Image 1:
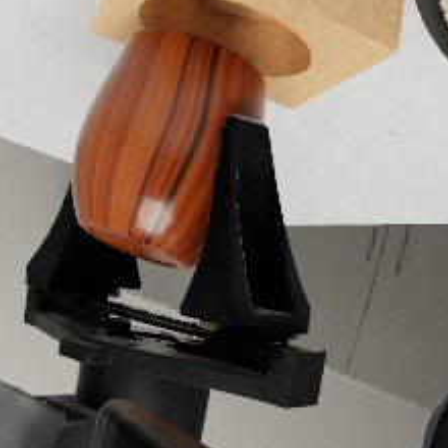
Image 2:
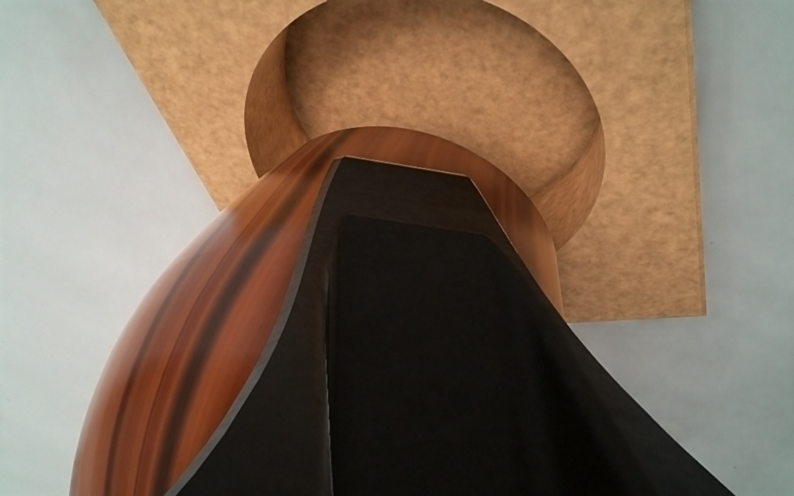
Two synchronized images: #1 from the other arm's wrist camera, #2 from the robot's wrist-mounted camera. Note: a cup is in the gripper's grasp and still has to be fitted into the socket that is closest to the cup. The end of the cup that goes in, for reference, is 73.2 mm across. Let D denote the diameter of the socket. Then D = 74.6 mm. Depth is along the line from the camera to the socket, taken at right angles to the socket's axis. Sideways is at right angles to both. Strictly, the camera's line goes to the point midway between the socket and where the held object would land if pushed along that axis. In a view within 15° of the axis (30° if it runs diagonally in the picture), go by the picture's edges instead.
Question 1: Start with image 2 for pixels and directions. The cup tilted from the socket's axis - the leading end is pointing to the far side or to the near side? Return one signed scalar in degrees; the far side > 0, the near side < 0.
1
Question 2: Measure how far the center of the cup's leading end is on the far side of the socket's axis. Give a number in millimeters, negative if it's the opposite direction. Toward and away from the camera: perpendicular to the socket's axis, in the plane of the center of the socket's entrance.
16.0
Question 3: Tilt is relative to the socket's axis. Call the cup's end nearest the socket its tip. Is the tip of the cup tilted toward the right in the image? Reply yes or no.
yes
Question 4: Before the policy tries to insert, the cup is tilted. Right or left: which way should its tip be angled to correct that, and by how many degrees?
Left, 5 degrees
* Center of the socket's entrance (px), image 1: (224, 37)
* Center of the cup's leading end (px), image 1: (197, 66)
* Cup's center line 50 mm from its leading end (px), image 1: (160, 174)
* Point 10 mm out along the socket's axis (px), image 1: (219, 60)
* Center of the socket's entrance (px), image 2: (417, 161)
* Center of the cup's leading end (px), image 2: (405, 252)
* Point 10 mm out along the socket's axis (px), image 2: (408, 191)
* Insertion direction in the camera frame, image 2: [0.20, -0.68, 0.70]
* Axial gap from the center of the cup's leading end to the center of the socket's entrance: 10.7 mm
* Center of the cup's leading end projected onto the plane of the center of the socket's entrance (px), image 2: (414, 219)
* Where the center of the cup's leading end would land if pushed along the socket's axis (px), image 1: (202, 43)
